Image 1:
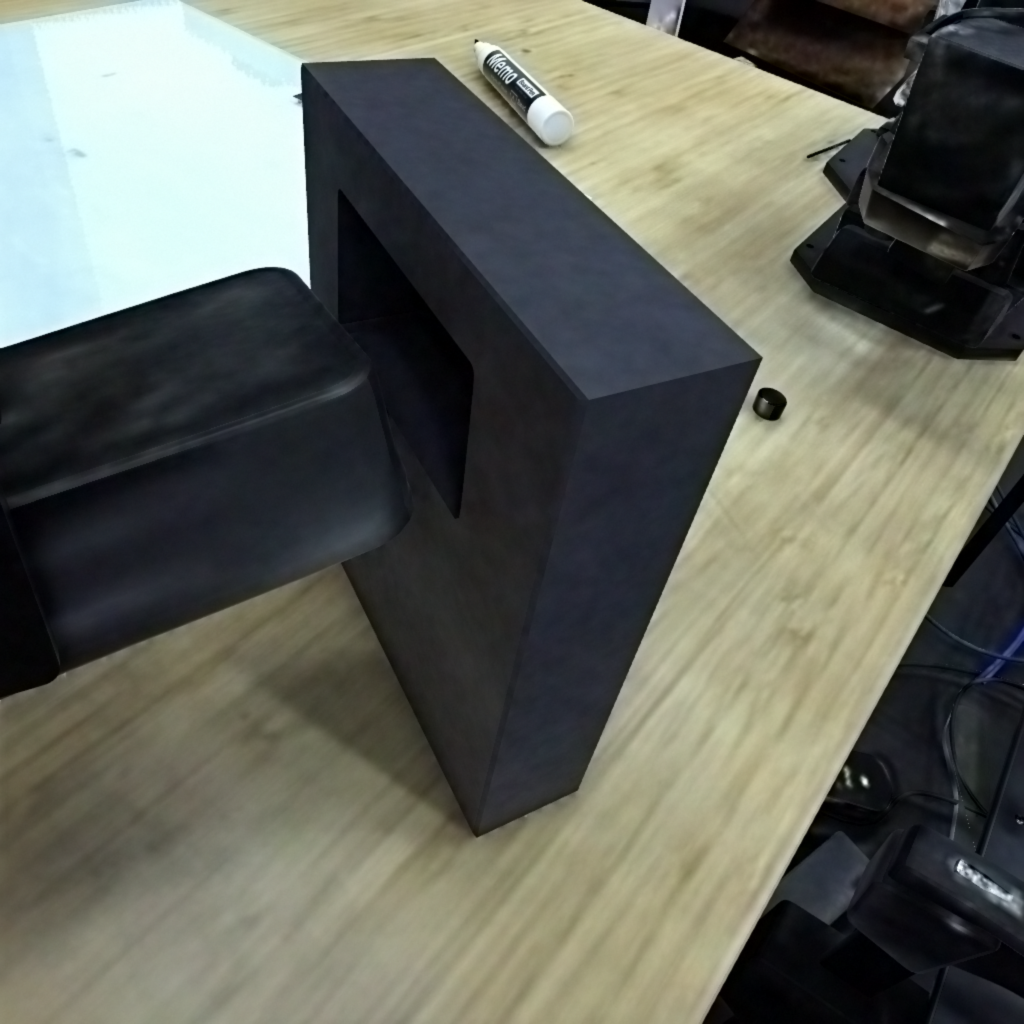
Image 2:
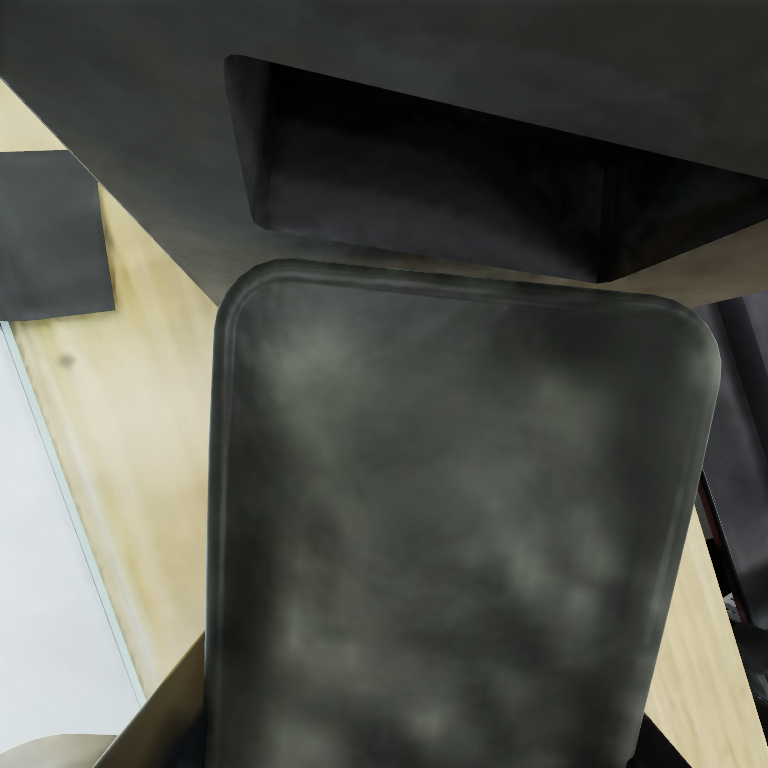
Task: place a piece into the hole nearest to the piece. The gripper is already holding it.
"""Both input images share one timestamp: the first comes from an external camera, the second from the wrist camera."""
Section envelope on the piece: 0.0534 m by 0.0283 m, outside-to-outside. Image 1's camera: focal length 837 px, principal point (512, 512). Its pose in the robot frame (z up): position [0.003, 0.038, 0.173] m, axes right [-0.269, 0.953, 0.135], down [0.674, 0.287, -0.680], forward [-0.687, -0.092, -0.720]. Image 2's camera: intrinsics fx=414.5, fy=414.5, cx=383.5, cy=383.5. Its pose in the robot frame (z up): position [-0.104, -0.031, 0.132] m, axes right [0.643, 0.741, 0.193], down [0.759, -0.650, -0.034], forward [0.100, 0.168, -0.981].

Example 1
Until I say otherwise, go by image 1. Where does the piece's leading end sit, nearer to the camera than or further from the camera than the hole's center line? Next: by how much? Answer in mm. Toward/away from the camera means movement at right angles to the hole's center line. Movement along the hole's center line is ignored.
further, 4.7 mm
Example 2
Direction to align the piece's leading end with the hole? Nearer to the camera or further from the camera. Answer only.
nearer
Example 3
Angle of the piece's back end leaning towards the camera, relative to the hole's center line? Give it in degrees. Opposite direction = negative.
-5
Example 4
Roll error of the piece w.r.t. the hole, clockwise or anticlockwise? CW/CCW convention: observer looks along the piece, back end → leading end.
anticlockwise
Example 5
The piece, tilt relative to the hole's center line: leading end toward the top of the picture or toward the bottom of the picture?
up
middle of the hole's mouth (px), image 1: (395, 348)
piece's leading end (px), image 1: (356, 382)
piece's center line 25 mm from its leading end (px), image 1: (212, 434)
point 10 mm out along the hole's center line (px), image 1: (337, 359)
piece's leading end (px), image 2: (455, 282)
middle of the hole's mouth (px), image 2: (486, 215)
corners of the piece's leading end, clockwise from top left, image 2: (246, 240), (710, 287), (581, 308), (307, 279)
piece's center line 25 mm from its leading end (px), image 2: (433, 467)
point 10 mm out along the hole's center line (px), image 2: (480, 299)
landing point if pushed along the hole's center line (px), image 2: (459, 235)
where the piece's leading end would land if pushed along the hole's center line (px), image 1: (391, 375)
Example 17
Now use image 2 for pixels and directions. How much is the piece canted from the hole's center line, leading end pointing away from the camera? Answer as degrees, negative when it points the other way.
-9
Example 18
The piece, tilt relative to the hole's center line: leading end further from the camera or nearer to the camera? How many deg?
nearer, 9°
